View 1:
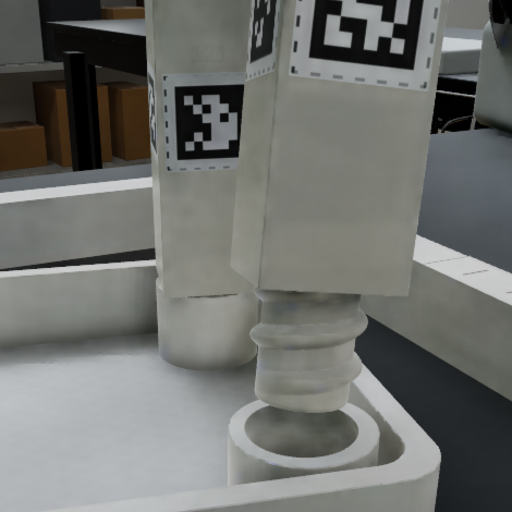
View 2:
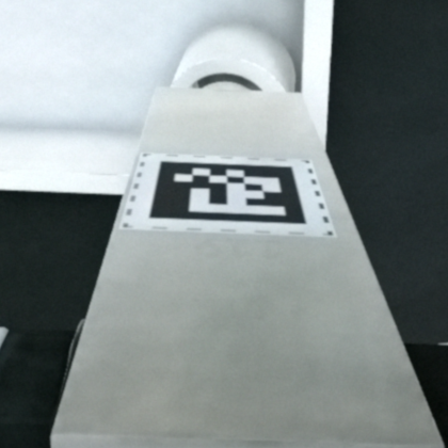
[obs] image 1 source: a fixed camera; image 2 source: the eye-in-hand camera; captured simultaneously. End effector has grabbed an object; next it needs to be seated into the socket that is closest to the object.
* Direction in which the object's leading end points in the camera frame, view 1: [-0.08, 0.96, 0.27]
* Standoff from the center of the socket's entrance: 5.7 mm
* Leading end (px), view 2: [224, 120]
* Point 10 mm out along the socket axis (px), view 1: [302, 386]
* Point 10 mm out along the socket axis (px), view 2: [221, 136]
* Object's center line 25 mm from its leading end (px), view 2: [225, 156]

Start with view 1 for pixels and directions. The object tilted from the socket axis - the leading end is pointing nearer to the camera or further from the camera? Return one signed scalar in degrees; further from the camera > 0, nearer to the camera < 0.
-11
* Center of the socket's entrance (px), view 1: [301, 427]
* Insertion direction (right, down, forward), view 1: [0.01, 0.90, 0.45]
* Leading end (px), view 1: [300, 400]
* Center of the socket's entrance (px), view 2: [226, 117]
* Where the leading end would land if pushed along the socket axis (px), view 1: [299, 423]

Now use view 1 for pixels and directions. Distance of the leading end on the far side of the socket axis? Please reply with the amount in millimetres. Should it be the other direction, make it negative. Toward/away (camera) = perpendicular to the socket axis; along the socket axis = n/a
+2.0

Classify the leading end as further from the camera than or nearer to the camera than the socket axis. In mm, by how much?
2.0 mm further
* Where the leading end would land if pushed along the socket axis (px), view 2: [227, 110]
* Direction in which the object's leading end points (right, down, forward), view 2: [-0.01, -0.37, 0.93]

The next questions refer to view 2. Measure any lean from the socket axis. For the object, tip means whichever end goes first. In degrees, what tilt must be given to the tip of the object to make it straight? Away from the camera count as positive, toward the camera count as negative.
-11°

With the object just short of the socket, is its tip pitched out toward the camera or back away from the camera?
Back away from the camera

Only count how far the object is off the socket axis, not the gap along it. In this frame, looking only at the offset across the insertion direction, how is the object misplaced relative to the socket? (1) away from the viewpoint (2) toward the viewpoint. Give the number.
2

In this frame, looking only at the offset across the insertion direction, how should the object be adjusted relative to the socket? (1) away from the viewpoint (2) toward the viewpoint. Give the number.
1
